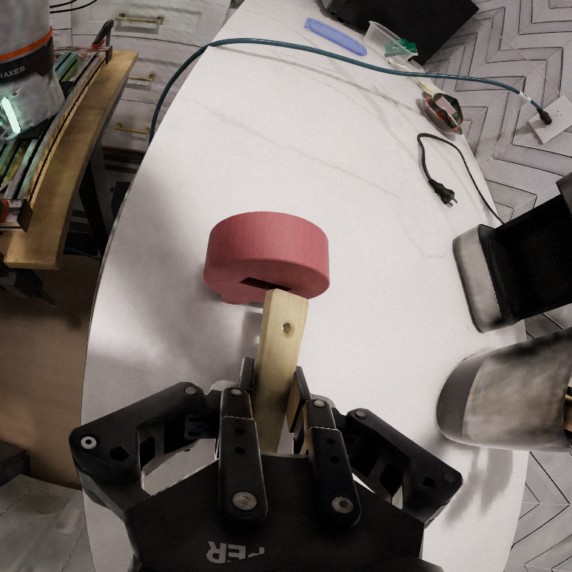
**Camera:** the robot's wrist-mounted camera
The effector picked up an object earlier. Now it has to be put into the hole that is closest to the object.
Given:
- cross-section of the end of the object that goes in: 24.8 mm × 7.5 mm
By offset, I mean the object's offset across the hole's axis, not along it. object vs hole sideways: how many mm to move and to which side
12.5 mm, left
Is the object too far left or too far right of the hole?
right
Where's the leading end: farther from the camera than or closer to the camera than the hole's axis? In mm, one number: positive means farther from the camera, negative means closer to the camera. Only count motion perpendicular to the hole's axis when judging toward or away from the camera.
2.1
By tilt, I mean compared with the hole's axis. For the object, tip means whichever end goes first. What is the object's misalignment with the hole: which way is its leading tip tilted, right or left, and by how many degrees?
Right, 7 degrees
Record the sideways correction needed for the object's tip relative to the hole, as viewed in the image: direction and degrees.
Left, 7°
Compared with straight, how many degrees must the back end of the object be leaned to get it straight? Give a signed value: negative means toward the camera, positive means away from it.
-4°
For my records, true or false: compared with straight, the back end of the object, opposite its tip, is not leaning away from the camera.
False
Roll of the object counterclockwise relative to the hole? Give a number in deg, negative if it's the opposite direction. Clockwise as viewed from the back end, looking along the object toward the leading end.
0
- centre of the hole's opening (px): x=266, y=285
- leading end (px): x=288, y=293
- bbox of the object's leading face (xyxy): [267, 287, 309, 299]
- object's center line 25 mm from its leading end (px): x=281, y=338
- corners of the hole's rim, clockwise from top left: x=238, y=282, x=248, y=276, x=292, y=288, x=281, y=293
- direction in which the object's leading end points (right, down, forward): [0.15, -0.95, 0.27]
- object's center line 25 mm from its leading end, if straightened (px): x=287, y=338
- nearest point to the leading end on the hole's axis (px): x=265, y=291
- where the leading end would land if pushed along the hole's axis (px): x=288, y=288
